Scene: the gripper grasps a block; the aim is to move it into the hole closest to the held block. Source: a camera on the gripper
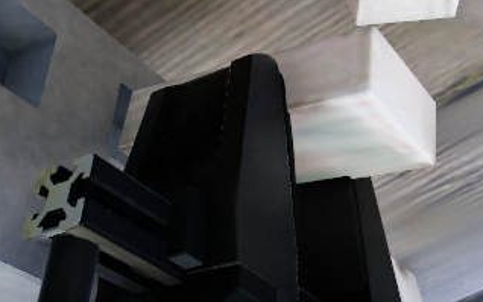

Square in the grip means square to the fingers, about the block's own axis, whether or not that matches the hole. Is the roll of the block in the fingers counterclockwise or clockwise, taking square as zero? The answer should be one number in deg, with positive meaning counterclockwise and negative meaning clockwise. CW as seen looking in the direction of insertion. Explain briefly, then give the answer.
Across its leading end, its midline runs from (159,178) to (172,121)
Square in the fingers, that would run from (158,178) to (172,121)
So it's rolled about 1° counterclockwise
So: 1
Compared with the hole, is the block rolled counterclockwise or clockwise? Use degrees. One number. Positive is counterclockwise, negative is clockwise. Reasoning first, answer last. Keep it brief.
Across its leading end, its midline runs from (159,178) to (172,121)
Matched to the hole, that would run from (159,178) to (172,121)
So it's rolled about 0°
So: 0
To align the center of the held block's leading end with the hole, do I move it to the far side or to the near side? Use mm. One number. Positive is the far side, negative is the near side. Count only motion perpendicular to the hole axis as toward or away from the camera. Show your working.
Leading end at (165,149), hole at (161,150)
Gap along the axis ≈ 1.3 mm
Pushed straight in, it lands at (161,150)
Its miss has a component of 0.2 px to the near side
Scale that way ≈ 2.58 px/mm
Offset = 0.2 / 2.58 = 0.1 mm
So: 0.1
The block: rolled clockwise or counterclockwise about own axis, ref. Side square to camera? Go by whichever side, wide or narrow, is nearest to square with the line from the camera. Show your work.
Across its leading end, its midline runs from (159,178) to (172,121)
Square to the camera, that would run from (172,181) to (159,117)
So it's rolled about 35° clockwise
So: Clockwise
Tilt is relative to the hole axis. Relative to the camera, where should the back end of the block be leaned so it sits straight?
Away from the camera
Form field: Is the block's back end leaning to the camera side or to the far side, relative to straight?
The back end leans 4° to the camera side.
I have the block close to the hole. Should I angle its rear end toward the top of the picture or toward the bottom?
Top
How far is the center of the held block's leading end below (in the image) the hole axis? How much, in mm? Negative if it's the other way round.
-0.1
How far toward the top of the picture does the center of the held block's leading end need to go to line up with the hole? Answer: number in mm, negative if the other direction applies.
-0.1
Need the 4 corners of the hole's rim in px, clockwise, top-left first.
(120,81), (206,147), (200,216), (106,154)
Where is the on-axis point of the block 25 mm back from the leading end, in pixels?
(255,130)
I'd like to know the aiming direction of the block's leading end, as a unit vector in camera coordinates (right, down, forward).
[-0.83, 0.21, 0.52]
